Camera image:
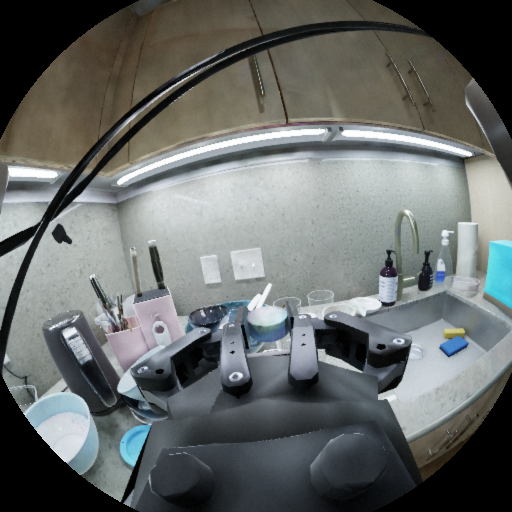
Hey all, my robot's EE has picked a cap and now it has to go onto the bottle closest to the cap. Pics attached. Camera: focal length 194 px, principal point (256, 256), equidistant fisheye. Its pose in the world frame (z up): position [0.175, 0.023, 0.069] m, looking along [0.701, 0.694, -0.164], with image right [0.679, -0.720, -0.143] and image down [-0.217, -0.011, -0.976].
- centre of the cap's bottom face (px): (269, 330)
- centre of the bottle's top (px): (272, 358)
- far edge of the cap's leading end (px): (267, 319)
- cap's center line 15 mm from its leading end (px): (267, 315)
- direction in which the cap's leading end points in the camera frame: [0.13, 0.97, 0.22]
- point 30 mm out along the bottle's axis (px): (268, 328)
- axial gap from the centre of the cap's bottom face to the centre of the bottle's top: 19.2 mm
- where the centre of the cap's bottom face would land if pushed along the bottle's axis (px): (271, 348)
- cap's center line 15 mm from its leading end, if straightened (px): (267, 314)

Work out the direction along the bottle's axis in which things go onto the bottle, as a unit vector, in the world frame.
[0.00, 0.00, -1.00]

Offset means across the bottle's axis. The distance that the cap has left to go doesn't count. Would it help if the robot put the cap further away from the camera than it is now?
No

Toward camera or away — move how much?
15.2 mm toward the camera.

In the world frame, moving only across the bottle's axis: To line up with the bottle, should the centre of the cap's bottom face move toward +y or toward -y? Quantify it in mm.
-y, 10.2 mm

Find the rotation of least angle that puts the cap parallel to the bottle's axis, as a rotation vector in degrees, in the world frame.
[-3, 2, 0]

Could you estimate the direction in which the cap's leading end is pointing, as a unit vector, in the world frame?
[0.03, 0.05, -1.00]
